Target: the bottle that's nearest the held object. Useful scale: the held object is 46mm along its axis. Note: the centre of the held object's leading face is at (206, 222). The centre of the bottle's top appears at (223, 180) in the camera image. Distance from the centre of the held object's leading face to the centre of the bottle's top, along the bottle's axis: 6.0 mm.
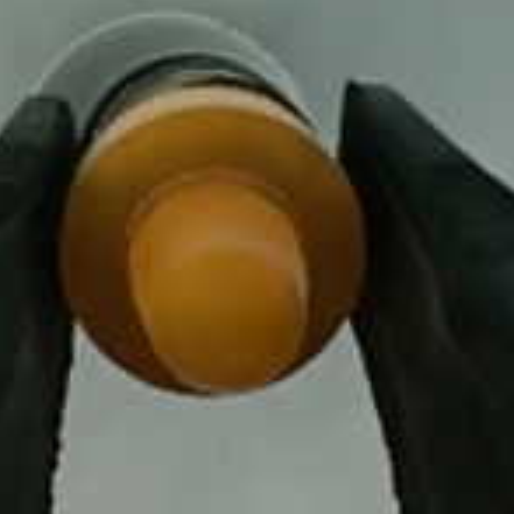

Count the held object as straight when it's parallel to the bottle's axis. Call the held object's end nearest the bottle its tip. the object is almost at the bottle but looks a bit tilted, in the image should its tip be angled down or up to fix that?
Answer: its tip should be angled down.
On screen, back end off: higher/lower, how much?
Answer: Lower, 5.2°
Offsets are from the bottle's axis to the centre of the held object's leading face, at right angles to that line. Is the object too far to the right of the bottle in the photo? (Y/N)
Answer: N
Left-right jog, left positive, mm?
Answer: -3 mm
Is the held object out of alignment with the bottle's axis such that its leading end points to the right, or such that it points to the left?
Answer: Right
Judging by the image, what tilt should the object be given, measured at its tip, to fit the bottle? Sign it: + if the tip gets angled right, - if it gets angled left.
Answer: -5.3°
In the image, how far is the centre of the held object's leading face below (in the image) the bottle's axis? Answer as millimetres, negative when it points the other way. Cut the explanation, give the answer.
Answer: 4
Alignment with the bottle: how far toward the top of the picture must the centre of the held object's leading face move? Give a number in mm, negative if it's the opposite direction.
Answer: 4
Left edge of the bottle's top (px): (116, 181)
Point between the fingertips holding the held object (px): (205, 157)
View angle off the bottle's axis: 9.5 degrees
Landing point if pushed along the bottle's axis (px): (199, 217)
